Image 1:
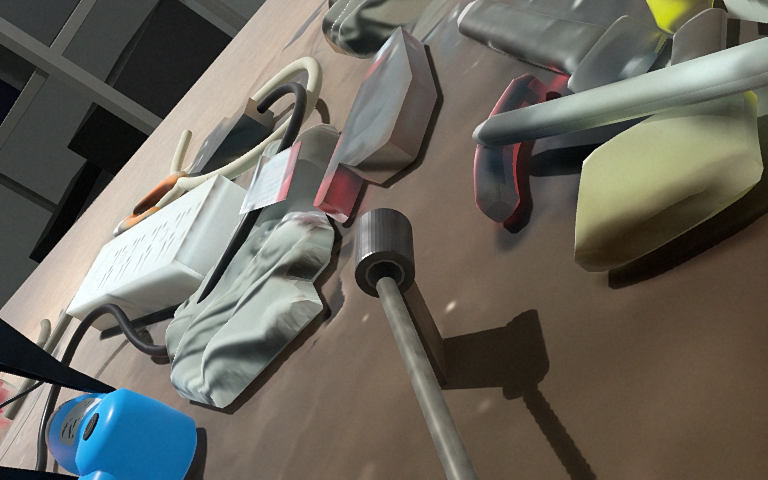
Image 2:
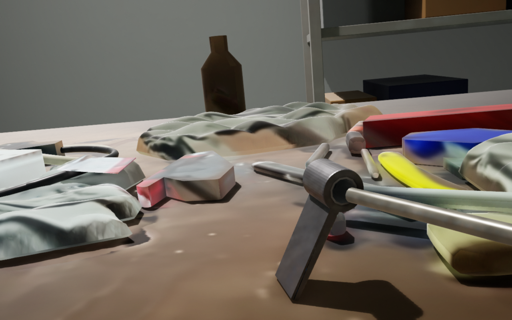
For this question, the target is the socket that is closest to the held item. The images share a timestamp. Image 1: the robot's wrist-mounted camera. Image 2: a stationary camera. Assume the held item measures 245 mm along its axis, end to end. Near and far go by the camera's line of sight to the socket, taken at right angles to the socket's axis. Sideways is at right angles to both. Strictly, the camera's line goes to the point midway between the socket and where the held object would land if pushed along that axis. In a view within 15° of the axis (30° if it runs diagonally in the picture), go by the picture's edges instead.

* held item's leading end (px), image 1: (386, 286)
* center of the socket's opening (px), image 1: (384, 275)
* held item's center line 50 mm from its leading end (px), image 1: (425, 384)
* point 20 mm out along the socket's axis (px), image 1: (386, 326)
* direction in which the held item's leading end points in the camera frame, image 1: [-0.16, -0.36, 0.92]
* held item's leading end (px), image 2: (350, 194)
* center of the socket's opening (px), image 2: (343, 191)
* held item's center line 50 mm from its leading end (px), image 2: (495, 230)
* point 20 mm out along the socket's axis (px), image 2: (373, 208)
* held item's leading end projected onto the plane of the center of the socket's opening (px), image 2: (344, 191)
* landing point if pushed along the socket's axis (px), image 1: (385, 274)
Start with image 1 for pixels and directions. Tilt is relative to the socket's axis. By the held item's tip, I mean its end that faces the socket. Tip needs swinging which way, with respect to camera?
Toward the camera.
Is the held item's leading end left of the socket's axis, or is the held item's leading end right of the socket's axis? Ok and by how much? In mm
right, 0.2 mm
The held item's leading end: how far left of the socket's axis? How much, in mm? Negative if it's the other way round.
-0.2
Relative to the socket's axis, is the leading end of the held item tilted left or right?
left
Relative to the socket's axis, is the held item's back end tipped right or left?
right
